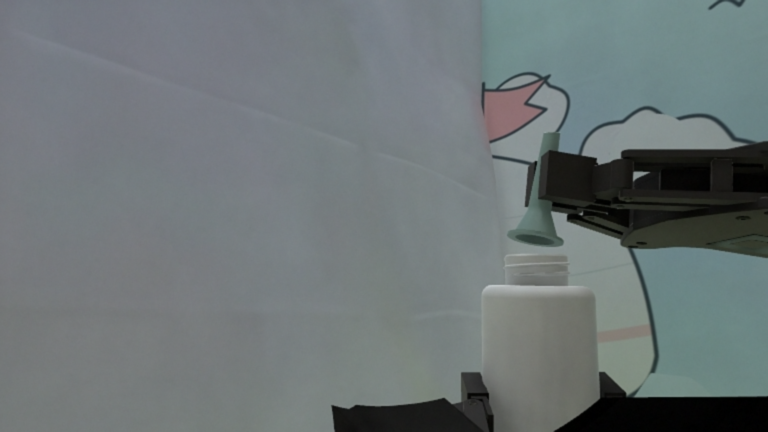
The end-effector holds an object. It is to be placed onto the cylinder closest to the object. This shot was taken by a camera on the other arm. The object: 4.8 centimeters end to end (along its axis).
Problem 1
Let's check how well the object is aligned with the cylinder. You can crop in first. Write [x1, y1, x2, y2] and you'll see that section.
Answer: [390, 60, 620, 290]
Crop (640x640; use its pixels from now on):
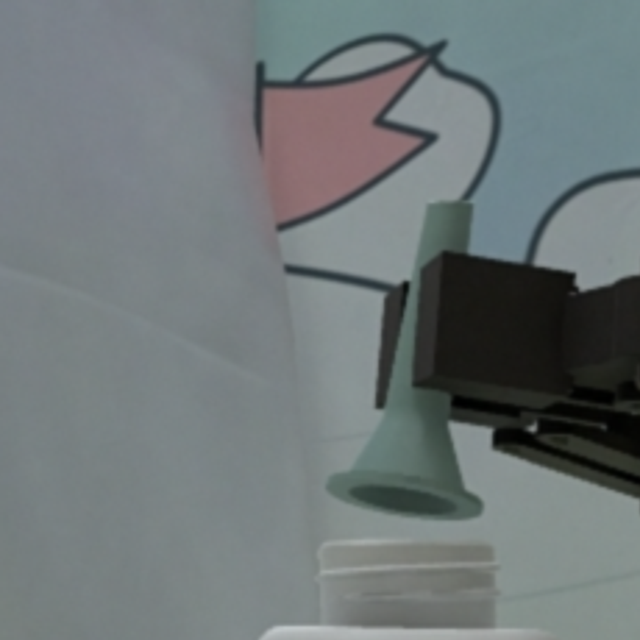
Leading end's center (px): [402, 500]
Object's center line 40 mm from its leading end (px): [444, 241]
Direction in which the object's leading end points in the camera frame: [-0.22, 0.95, -0.21]
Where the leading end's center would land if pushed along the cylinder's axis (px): [404, 541]
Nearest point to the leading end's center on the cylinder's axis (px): [403, 500]
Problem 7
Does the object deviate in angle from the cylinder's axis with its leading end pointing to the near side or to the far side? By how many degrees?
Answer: Near side, 8.5°
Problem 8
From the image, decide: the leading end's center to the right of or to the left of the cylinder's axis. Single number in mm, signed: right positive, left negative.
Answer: -0.1
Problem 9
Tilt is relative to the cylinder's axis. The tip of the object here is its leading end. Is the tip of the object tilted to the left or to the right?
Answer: The tip is tilted to the left.
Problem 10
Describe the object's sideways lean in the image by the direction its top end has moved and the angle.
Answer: Right, 10.7°
